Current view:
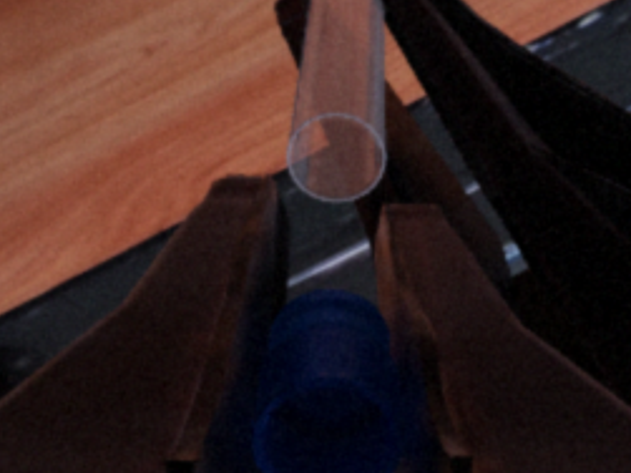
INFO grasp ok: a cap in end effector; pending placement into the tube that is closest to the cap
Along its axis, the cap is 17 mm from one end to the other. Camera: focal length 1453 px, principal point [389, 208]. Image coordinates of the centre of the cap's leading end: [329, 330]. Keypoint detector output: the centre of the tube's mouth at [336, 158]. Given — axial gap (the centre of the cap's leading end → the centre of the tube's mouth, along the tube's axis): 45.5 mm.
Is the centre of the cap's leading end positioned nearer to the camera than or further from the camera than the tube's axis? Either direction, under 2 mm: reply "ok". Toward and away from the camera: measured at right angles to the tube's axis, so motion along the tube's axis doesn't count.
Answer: Nearer
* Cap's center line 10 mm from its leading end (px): [328, 394]
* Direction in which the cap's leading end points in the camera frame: [-0.03, -0.48, 0.88]
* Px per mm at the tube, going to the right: 8.2
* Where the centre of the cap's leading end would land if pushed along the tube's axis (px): [342, 122]
